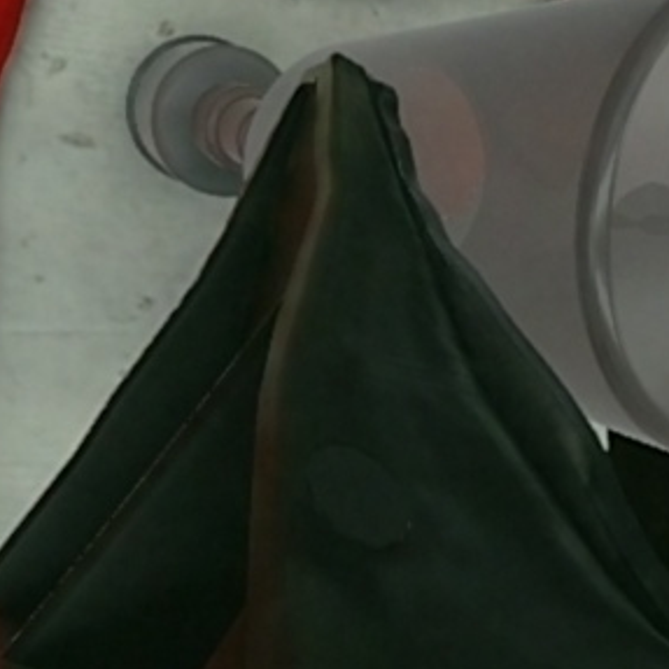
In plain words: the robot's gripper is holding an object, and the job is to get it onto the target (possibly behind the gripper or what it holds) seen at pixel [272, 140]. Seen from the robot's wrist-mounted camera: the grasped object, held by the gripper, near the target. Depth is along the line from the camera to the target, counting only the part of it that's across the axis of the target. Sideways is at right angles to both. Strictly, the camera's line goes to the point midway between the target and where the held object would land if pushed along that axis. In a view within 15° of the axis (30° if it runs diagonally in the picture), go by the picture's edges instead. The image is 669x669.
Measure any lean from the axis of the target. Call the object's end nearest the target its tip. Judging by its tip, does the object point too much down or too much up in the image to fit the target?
down
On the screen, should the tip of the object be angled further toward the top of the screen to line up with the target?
Yes
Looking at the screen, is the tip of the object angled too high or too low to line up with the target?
Too low
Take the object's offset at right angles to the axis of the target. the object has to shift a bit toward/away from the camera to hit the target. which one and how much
toward, 10.1 mm
